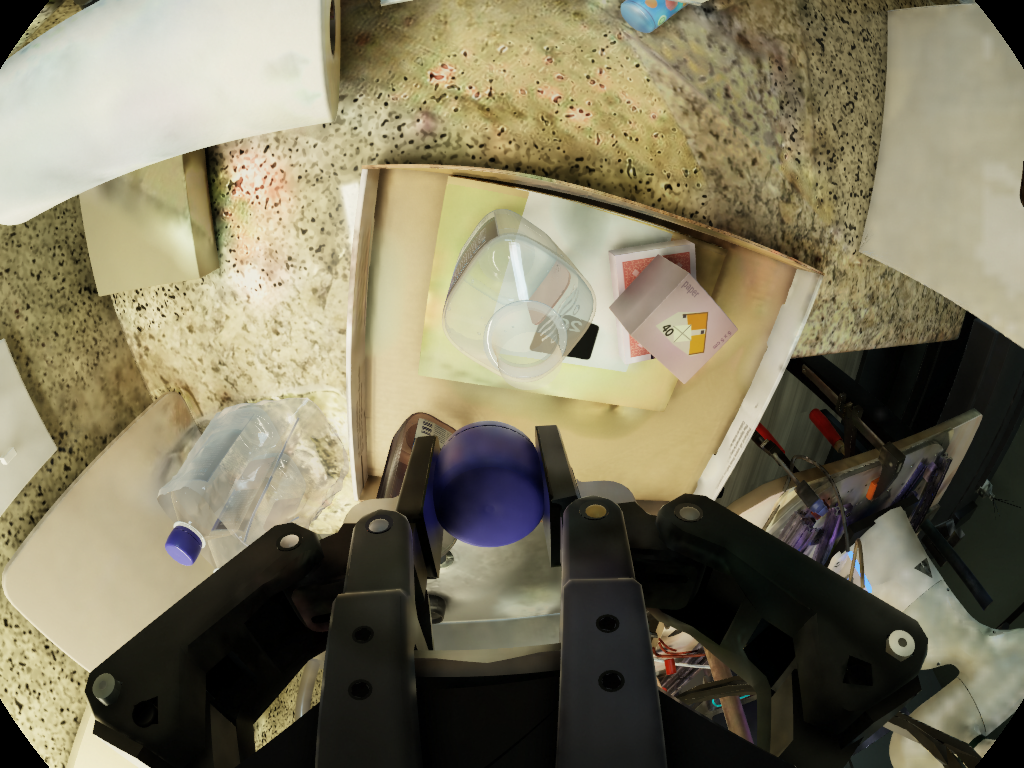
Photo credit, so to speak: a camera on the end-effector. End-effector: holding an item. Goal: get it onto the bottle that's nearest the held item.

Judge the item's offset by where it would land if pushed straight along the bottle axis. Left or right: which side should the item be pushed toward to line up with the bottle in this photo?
right

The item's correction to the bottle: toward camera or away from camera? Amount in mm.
Toward camera, 12 mm.

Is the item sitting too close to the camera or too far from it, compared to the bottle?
Too far

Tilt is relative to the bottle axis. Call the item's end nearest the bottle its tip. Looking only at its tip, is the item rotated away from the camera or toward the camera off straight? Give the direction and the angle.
Away from the camera, 9.5°
